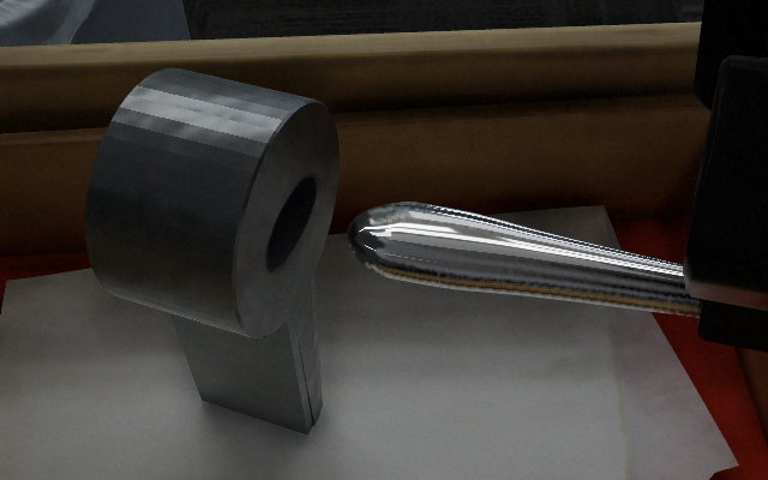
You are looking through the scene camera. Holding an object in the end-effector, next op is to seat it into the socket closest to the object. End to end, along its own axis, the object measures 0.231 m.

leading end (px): (349, 229)
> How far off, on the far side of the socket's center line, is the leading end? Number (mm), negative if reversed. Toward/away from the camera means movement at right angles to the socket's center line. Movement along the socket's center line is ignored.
4.5
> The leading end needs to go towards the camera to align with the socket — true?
yes
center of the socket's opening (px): (292, 221)
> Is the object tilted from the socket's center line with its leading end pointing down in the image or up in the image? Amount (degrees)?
down, 3°
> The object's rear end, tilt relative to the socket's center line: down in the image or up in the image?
up
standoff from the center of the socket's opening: 12.2 mm
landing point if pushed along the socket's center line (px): (301, 216)
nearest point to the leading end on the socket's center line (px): (342, 234)
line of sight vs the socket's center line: 70°
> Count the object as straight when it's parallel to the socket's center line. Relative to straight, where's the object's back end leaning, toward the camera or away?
It's leaning toward the camera.
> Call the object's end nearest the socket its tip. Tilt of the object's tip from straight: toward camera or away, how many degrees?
Away, 4°
